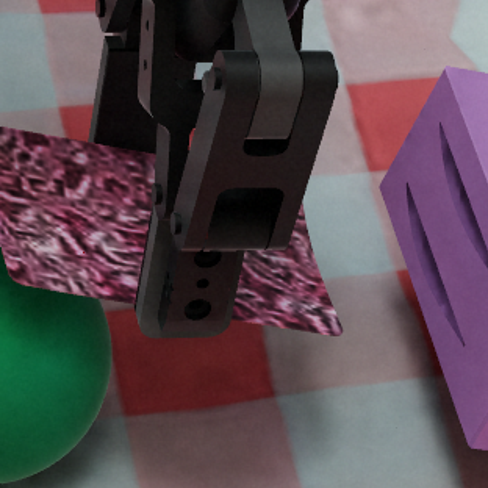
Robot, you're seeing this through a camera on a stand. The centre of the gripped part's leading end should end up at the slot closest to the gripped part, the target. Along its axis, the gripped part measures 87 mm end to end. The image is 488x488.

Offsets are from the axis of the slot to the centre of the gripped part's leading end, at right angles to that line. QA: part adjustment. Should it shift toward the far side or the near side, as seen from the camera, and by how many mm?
Near side, 3.3 mm
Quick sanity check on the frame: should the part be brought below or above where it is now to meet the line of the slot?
Above
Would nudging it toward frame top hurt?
No
